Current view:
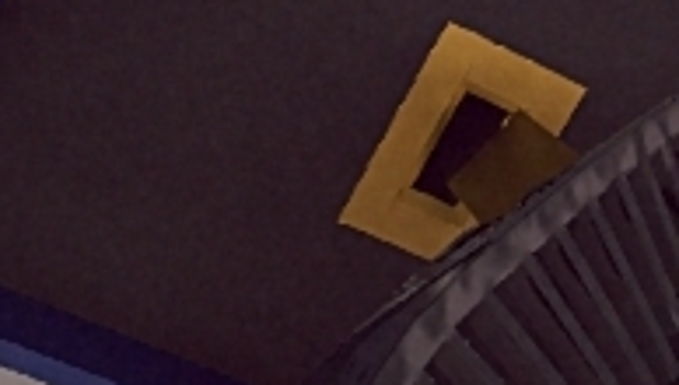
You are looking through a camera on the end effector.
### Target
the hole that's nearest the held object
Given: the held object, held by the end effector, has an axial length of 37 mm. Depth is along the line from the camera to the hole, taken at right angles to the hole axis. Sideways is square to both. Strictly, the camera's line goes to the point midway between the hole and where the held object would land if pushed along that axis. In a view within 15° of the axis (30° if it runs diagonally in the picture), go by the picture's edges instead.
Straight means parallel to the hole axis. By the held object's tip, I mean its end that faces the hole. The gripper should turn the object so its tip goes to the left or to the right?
So the tip goes to the right.

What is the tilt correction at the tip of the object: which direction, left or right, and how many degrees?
Right, 7°

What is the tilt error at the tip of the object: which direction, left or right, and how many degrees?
Left, 7°

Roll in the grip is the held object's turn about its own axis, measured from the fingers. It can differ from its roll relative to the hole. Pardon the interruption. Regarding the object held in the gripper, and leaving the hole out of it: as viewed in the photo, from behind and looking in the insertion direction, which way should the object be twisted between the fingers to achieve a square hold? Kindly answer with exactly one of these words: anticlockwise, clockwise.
anticlockwise

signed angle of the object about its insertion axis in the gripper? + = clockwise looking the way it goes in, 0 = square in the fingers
+18°

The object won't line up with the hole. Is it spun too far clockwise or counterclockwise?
It's spun 19° too far clockwise.

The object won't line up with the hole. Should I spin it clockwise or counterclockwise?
Spin it 19° counterclockwise.

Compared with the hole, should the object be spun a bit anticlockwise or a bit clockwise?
anticlockwise

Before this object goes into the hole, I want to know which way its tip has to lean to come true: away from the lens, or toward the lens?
Toward the lens

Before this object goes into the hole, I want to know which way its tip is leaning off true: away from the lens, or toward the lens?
Away from the lens

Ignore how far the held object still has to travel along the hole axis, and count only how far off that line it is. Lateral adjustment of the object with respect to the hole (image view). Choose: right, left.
Left

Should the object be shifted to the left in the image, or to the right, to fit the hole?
It should be shifted to the left.

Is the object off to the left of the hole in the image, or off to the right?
It's off to the right.
